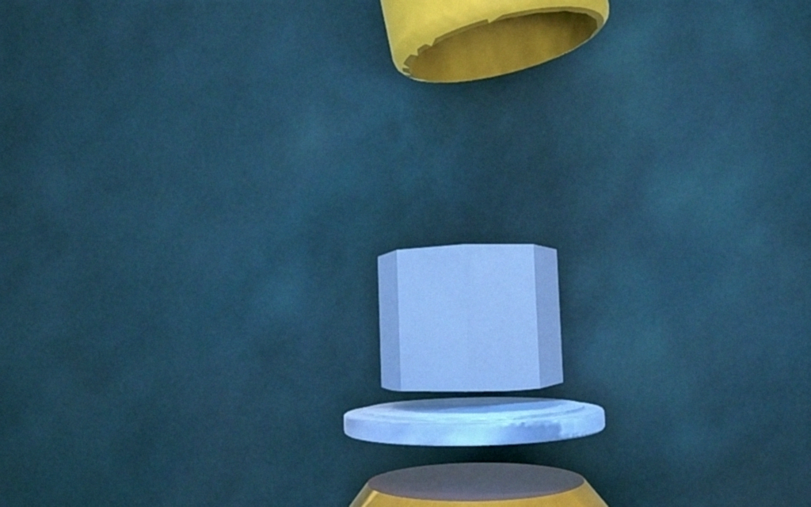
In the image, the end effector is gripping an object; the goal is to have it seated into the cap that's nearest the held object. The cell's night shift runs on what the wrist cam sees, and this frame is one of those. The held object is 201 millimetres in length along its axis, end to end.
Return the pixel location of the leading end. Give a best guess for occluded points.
[466, 252]

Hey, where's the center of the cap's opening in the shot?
[502, 49]

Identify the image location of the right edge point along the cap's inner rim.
[598, 26]

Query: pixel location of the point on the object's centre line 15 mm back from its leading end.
[470, 365]

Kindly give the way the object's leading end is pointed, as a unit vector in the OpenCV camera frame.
[-0.03, -1.00, 0.09]

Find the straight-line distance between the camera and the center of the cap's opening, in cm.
11.6 cm

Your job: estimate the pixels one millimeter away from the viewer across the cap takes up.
2.1

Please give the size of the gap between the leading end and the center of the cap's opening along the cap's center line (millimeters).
25.5

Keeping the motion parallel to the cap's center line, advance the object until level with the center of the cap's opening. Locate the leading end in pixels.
[428, 70]

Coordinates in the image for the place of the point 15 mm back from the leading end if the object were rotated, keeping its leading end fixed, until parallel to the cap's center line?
[489, 362]

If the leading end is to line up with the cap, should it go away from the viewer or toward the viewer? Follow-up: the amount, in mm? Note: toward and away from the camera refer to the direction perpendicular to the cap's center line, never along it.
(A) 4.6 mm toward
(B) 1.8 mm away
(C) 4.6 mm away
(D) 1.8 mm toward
D

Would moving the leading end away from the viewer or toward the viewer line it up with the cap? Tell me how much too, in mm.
1.8 mm toward

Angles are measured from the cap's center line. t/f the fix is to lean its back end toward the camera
false

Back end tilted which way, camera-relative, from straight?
Toward the camera.

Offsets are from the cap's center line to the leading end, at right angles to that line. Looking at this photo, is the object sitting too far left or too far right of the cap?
It's sitting too far left.

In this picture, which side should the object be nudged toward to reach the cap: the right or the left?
It should be nudged toward the right.

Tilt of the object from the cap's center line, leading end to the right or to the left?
right

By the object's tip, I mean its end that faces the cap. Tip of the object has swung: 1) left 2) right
2
